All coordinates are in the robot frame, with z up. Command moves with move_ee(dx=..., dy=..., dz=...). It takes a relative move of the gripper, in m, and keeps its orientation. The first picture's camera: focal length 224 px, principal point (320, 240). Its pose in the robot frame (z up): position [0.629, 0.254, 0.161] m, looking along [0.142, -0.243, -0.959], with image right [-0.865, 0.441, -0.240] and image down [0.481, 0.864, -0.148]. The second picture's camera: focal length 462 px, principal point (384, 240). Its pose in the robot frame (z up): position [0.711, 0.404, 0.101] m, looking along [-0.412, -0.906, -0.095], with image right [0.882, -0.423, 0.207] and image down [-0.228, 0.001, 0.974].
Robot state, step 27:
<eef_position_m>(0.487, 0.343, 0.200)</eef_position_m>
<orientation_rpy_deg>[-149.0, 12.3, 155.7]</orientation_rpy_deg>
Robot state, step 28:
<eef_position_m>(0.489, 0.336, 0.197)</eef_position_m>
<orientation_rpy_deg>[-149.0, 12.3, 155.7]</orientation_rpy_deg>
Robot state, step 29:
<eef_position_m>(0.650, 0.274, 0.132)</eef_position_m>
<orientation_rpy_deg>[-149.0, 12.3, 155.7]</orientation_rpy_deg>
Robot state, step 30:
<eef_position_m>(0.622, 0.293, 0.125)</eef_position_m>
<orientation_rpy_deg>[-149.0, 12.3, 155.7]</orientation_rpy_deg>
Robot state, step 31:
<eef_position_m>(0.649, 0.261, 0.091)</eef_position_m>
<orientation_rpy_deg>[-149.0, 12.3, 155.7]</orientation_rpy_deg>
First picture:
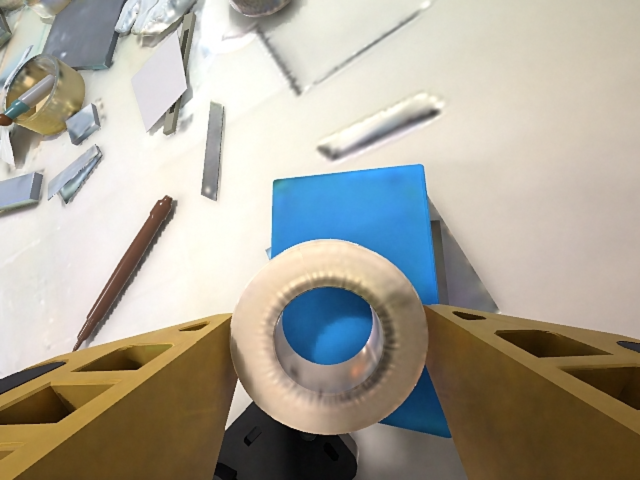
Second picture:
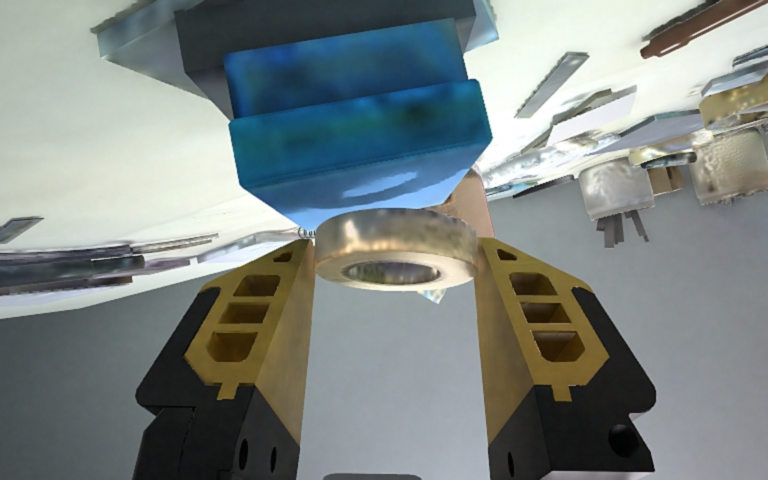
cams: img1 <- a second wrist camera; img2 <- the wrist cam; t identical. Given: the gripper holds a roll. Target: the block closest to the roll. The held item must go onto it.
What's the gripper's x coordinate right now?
0.649
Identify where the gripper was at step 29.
(0.650, 0.274, 0.132)
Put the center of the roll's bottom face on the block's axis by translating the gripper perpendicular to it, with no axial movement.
move_ee(dx=-0.009, dy=-0.007, dz=0.000)
